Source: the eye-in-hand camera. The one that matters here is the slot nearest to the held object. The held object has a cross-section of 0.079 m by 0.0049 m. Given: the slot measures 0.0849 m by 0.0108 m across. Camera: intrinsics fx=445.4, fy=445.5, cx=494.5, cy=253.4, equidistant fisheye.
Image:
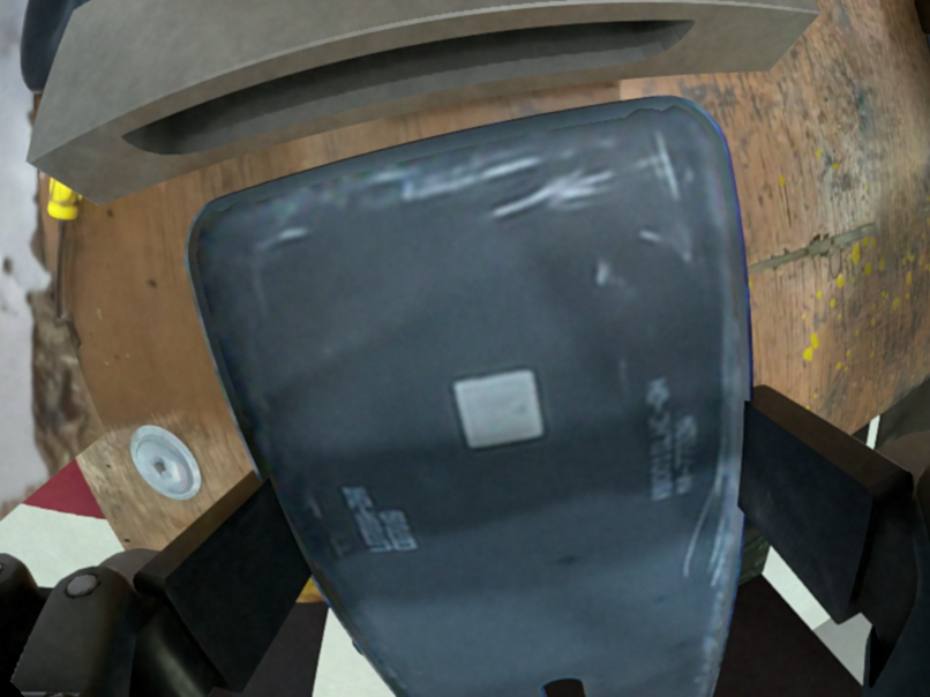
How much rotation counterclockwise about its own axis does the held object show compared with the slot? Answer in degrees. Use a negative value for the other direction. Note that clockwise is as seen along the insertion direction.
9
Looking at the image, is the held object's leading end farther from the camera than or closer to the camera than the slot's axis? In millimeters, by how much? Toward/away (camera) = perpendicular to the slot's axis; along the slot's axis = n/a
Farther, 2.0 mm
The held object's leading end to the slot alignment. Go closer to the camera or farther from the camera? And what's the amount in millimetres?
Closer, 2.0 mm
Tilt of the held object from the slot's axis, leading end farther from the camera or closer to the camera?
Closer
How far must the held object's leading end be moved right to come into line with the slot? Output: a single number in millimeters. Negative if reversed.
-0.1
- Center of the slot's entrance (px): [410, 72]
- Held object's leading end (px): [425, 140]
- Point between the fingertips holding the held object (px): [512, 474]
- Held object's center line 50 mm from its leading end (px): [504, 482]
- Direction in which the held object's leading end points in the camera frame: [-0.21, -0.97, -0.11]
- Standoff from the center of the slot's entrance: 9.9 mm
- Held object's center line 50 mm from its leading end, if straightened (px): [525, 542]
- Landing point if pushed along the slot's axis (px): [412, 81]
